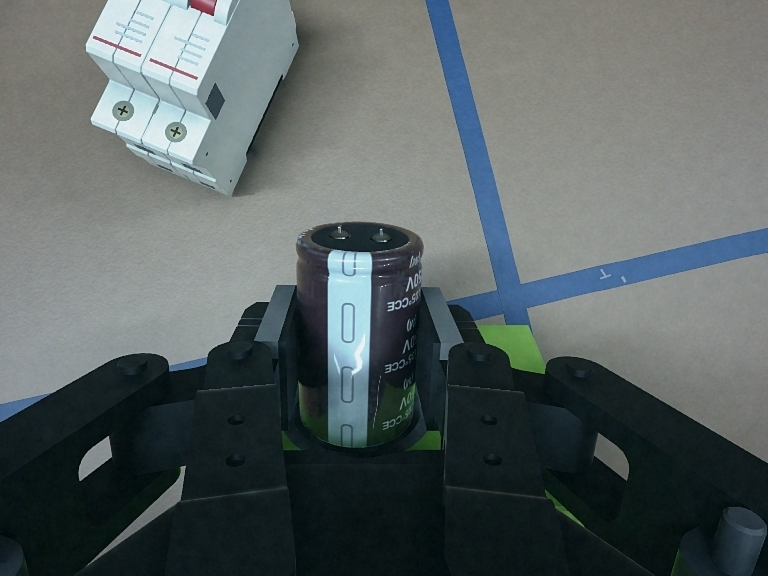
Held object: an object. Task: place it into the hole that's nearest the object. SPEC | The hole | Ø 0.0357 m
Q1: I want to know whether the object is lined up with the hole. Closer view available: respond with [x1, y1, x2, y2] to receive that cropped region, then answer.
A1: [110, 120, 530, 540]
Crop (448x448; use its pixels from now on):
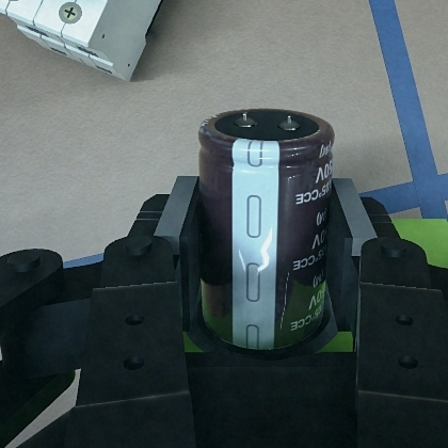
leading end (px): (263, 313)
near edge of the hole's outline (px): (266, 355)
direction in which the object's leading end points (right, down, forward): [-0.04, 0.93, 0.37]
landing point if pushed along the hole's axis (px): (263, 318)
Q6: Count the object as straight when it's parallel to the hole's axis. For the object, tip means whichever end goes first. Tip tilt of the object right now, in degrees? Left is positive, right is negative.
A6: +3°
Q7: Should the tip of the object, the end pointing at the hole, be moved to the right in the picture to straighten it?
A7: Yes
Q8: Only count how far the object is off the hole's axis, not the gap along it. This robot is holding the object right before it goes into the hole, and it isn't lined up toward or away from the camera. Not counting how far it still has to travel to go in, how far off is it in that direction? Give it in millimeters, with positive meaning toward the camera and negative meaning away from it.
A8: +4.7 mm
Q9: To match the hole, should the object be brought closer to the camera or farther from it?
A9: Farther
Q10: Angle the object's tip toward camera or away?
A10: away
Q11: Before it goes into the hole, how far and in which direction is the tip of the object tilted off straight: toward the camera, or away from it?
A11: 5° toward the camera
